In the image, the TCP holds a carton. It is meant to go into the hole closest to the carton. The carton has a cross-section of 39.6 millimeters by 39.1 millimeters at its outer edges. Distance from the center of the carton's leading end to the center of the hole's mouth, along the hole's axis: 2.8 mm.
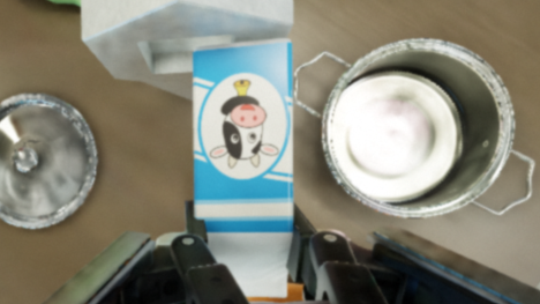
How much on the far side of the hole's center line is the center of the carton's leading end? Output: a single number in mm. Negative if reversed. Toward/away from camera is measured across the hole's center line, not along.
-1
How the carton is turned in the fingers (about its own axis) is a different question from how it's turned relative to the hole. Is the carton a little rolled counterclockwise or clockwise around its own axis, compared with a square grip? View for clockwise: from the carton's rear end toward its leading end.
counterclockwise
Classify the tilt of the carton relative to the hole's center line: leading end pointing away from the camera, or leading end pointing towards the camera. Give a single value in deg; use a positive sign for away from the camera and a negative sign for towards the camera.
1
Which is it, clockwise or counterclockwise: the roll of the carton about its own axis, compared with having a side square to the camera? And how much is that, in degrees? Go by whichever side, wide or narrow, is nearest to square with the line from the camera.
0 degrees
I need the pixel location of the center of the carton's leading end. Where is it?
[240, 58]
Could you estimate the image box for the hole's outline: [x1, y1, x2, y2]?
[135, 34, 235, 74]
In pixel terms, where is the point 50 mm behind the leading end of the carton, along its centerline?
[241, 170]
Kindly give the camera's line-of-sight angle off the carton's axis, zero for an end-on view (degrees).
69 degrees
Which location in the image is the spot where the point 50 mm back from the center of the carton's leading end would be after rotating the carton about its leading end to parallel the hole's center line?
[242, 170]
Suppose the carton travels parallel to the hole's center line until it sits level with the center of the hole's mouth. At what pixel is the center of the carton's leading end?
[240, 52]
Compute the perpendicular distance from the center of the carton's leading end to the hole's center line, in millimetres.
24 mm
